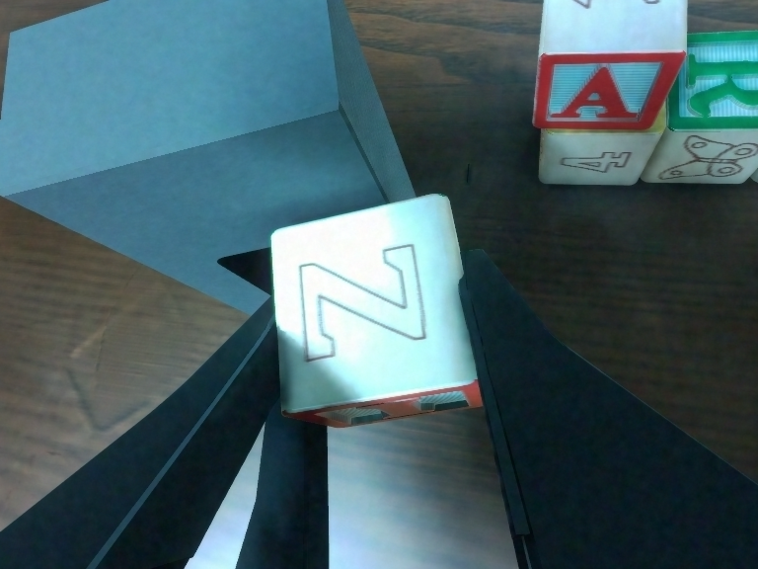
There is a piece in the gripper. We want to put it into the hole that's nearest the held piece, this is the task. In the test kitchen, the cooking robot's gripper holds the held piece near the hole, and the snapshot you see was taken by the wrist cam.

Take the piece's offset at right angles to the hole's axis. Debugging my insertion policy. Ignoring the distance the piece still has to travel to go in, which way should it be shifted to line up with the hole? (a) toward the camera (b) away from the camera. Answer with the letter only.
b
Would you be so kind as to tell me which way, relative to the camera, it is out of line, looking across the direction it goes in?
Toward the camera
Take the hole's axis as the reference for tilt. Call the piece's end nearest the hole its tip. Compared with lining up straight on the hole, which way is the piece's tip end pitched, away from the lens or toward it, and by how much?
Away from the lens, 2.7°
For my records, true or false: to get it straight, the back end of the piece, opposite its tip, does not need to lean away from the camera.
False
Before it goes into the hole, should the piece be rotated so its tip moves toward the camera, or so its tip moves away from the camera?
It should be rotated so its tip moves toward the camera.
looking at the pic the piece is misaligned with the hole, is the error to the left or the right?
to the right
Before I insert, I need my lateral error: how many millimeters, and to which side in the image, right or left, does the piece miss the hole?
13.0 mm, right
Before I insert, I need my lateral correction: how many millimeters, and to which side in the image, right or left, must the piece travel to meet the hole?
13.0 mm, left
